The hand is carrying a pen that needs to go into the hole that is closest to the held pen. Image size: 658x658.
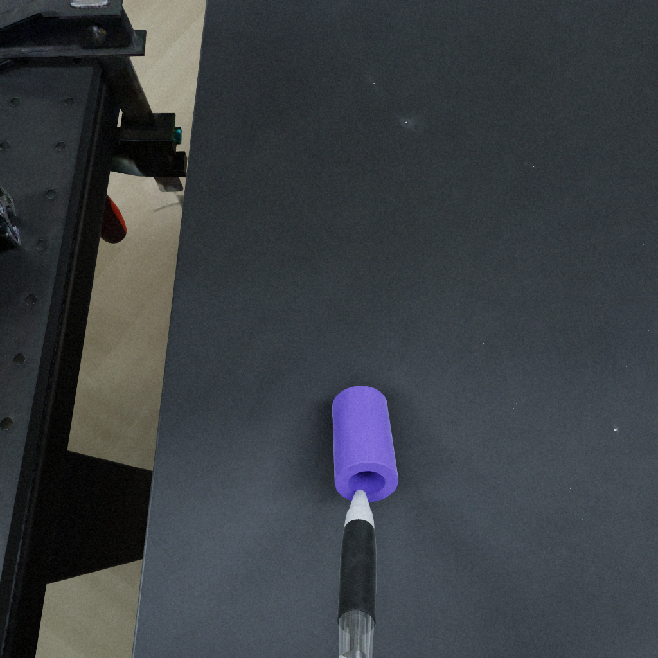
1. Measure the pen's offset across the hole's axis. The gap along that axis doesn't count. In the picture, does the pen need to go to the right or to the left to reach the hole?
It needs to go to the right.
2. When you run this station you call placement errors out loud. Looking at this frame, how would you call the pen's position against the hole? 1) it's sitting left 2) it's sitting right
1
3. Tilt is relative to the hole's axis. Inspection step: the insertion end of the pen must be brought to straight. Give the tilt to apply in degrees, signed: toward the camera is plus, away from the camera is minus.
12°
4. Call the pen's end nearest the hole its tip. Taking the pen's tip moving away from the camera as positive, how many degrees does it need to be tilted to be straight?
-12°
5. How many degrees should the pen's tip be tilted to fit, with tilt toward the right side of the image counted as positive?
-4°
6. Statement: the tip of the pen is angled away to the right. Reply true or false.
true
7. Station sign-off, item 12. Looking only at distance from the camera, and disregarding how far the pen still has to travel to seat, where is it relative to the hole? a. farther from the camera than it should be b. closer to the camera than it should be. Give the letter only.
a
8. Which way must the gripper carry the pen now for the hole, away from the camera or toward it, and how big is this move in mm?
Toward the camera, 4.0 mm.
